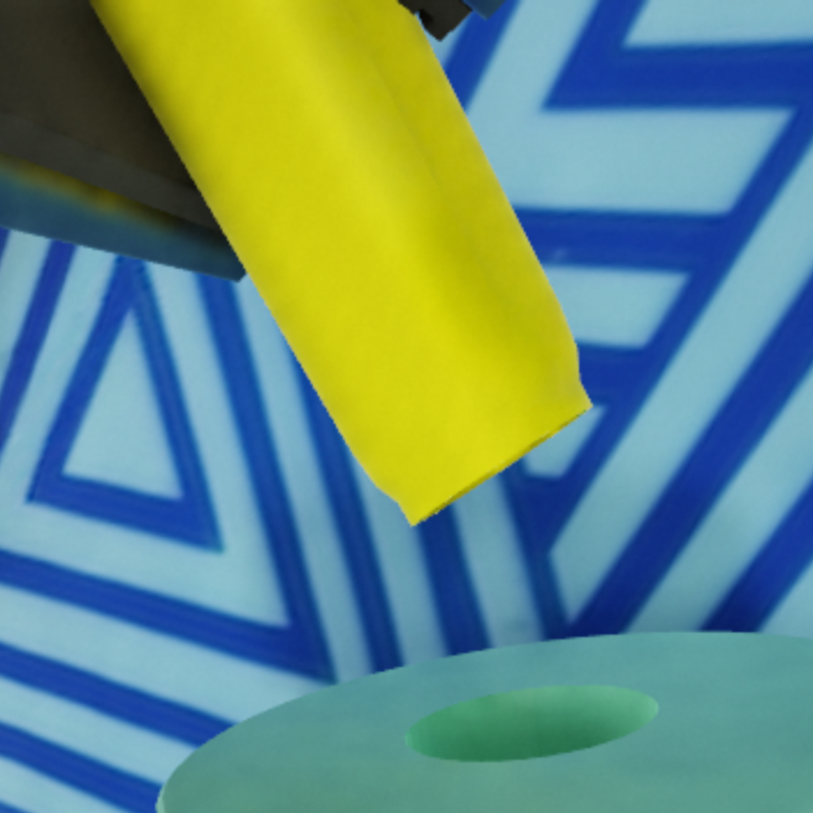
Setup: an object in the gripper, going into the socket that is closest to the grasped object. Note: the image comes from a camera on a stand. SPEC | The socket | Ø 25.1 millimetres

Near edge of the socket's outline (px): (532, 758)
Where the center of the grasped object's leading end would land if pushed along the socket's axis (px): (526, 725)
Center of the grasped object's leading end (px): (499, 468)
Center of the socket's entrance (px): (528, 719)
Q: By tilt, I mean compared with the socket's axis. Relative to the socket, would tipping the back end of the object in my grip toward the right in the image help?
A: Yes
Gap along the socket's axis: 23 mm
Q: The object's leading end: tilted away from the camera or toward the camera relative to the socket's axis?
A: Toward
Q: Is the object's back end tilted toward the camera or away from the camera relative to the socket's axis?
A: Away
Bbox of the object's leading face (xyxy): [412, 406, 592, 526]
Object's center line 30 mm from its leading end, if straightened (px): (454, 41)
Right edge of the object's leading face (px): (592, 406)
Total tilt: 24°
